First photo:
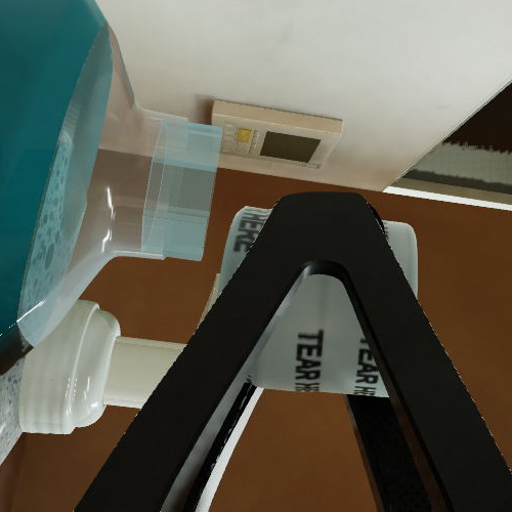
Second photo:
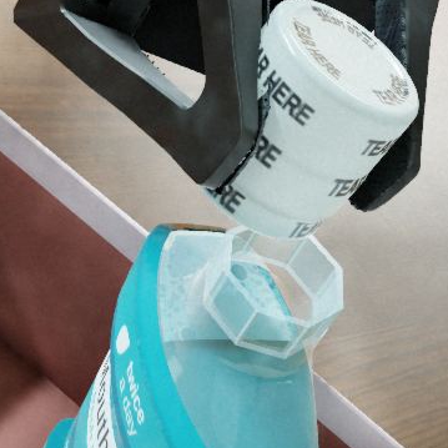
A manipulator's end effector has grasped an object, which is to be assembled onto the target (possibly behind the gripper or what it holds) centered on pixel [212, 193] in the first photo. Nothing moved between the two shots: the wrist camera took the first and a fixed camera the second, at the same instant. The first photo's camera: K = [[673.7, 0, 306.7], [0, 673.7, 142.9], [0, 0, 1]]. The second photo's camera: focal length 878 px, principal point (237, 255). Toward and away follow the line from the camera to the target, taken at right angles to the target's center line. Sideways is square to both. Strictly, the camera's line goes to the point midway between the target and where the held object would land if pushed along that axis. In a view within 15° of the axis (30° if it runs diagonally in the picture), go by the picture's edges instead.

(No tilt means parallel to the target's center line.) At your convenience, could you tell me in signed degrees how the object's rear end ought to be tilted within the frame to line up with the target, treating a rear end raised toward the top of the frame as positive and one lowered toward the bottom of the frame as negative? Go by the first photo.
-2°

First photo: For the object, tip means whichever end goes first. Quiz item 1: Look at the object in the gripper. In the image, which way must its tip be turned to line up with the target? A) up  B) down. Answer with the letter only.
A

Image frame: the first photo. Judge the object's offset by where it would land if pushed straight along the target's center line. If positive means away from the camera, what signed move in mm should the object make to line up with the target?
+1.2 mm

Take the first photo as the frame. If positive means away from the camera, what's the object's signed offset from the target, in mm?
-1.2 mm

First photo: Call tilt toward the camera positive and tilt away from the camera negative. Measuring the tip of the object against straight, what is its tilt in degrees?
-10°

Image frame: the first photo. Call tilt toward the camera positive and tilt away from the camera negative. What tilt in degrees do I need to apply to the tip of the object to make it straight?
+10°

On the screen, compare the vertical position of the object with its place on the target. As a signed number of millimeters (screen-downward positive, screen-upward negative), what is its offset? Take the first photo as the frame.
+17.4 mm

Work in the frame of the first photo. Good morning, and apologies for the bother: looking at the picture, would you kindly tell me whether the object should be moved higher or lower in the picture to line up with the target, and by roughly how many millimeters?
Higher, by 17.4 mm
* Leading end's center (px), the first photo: (231, 290)
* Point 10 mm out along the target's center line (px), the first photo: (264, 201)
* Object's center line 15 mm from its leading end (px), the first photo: (311, 298)
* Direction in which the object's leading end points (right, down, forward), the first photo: [-0.99, -0.09, 0.06]
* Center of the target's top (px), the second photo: (284, 269)
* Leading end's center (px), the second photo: (251, 180)
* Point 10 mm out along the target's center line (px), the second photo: (306, 236)
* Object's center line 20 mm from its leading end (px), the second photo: (310, 106)
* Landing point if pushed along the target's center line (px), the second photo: (239, 201)
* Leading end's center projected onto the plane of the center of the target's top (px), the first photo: (197, 286)
